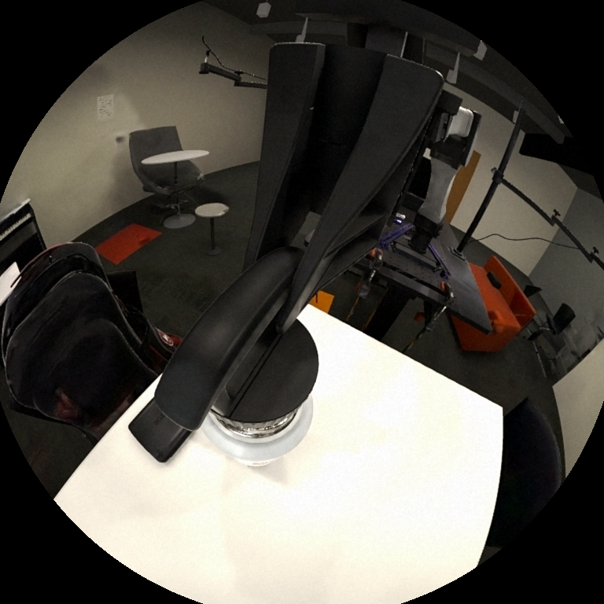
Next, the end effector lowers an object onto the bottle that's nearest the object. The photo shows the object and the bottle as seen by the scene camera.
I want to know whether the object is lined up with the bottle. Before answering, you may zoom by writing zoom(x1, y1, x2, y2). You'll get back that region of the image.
zoom(150, 210, 410, 470)
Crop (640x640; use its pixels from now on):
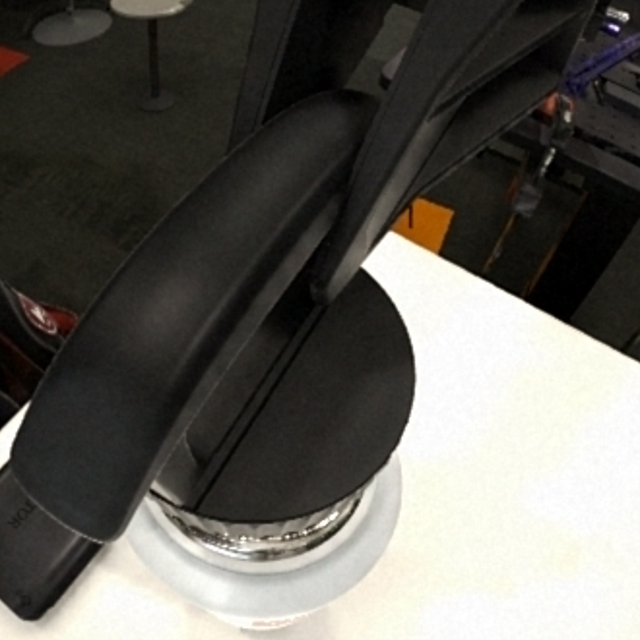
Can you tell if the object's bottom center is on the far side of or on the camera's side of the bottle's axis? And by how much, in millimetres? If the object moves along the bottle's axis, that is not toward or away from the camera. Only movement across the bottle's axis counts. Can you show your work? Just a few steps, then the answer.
Bottom at (250, 395), bottle at (257, 429)
Gap along the axis ≈ 10.7 mm
Pushed straight on, it lands at (250, 413)
Its miss has a component of 16.0 px away from the camera
Scale that way ≈ 3.65 px/mm
Offset = 16.0 / 3.65 = 4.4 mm
Final answer: 4.4 mm to the far side
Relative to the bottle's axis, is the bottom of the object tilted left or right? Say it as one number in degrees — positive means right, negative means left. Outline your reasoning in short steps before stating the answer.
Bottom at (250, 395)
50 mm back along its center line: (248, 267)
If it were straight, that would be at (254, 256)
The difference has a component of 5.2 px left
At about 6.35 px/mm, that's 5.2 / 6.35 = 0.8 mm
Its rear end leans asin(0.8 / 50) = 1° that way, so its bottom points right
Final answer: 1
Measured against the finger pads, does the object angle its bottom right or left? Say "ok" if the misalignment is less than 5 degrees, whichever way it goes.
ok
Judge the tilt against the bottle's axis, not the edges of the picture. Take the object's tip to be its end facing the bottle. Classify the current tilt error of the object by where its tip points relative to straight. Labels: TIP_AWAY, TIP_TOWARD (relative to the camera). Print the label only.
TIP_AWAY
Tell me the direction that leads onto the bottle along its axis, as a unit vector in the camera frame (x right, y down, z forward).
[-0.19, 0.69, 0.70]
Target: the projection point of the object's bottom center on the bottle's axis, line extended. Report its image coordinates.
(257, 412)
